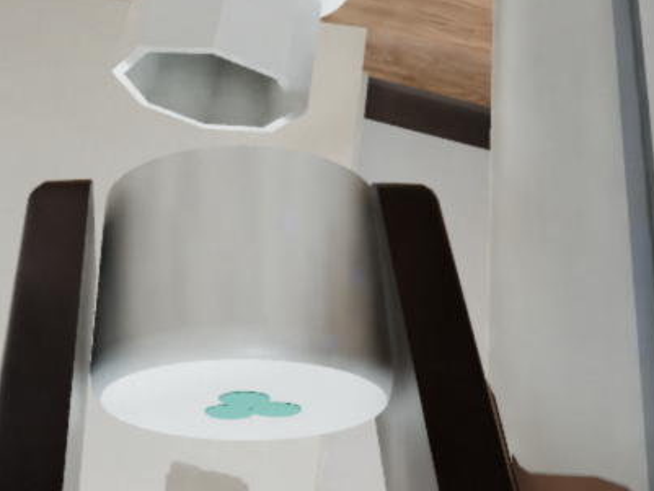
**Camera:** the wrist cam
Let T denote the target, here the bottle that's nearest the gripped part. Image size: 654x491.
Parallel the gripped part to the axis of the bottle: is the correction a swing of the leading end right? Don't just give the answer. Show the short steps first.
Leading end at (240, 210)
10 mm back along its center line: (241, 305)
If it were straight, that would be at (222, 306)
The difference has a component of 18.4 px right
At about 9.69 px/mm, that's 18.4 / 9.69 = 1.9 mm
Its rear end leans asin(1.9 / 10) = 11° that way, so its leading end points left
Final answer: yes

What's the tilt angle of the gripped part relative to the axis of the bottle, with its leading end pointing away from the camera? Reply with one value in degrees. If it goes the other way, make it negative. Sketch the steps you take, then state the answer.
If it were straight, the gripped part would be seen about 73° from end-on
It's seen about 66° from end-on
Its rear end leans 73 - 66 = 7° closer to the camera, so its leading end points farther from the camera
Final answer: 7

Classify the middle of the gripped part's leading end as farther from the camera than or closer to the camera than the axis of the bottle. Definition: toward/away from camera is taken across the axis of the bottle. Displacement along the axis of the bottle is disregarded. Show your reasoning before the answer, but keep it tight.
Leading end at (240, 210), bottle at (208, 92)
Gap along the axis ≈ 14.2 mm
Pushed straight on, it lands at (262, 92)
Its miss has a component of 11.8 px closer to the camera
Scale that way ≈ 3.32 px/mm
Offset = 11.8 / 3.32 = 3.6 mm
Final answer: closer

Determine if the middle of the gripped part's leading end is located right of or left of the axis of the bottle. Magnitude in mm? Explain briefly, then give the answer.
Leading end at (240, 210), bottle at (208, 92)
Gap along the axis ≈ 14.2 mm
Pushed straight on, it lands at (262, 92)
Its miss has a component of 52.6 px right
Scale that way ≈ 8.18 px/mm
Offset = 52.6 / 8.18 = 6.4 mm
Final answer: right, 6.4 mm
